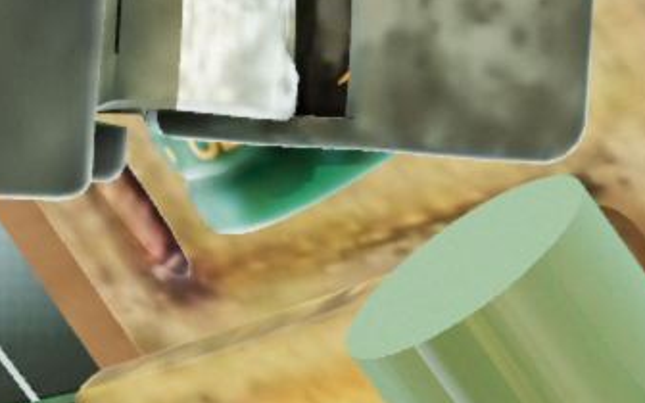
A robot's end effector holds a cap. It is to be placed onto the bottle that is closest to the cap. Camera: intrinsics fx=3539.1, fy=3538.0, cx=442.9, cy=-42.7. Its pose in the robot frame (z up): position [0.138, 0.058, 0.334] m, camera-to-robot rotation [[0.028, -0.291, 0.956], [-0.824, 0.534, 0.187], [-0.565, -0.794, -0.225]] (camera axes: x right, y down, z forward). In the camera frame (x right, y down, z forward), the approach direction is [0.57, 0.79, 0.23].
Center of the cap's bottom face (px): (361, 142)
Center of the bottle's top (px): (463, 265)
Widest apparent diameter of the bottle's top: 286 px
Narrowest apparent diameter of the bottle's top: 85 px
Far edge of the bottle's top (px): (438, 231)
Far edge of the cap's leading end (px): (343, 120)
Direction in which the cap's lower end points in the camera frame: [0.53, 0.84, 0.14]
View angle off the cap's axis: 80°
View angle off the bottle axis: 73°
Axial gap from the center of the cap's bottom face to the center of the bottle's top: 12 mm
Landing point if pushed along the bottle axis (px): (437, 247)
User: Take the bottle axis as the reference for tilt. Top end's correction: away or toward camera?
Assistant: toward
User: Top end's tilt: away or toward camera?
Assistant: away
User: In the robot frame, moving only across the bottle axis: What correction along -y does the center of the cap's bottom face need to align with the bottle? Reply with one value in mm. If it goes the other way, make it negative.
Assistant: 3
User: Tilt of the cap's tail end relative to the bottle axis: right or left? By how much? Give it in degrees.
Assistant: Right, 3°
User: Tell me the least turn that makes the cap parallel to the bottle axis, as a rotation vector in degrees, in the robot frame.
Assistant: [-2, -5, 0]
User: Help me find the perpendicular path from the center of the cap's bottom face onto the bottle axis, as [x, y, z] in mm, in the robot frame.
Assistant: [-8.7, -3.1, 0.0]
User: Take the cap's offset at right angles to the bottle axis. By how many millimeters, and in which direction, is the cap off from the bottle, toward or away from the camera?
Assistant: 9 mm away from the camera
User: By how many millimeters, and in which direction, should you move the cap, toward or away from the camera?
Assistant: 9 mm toward the camera
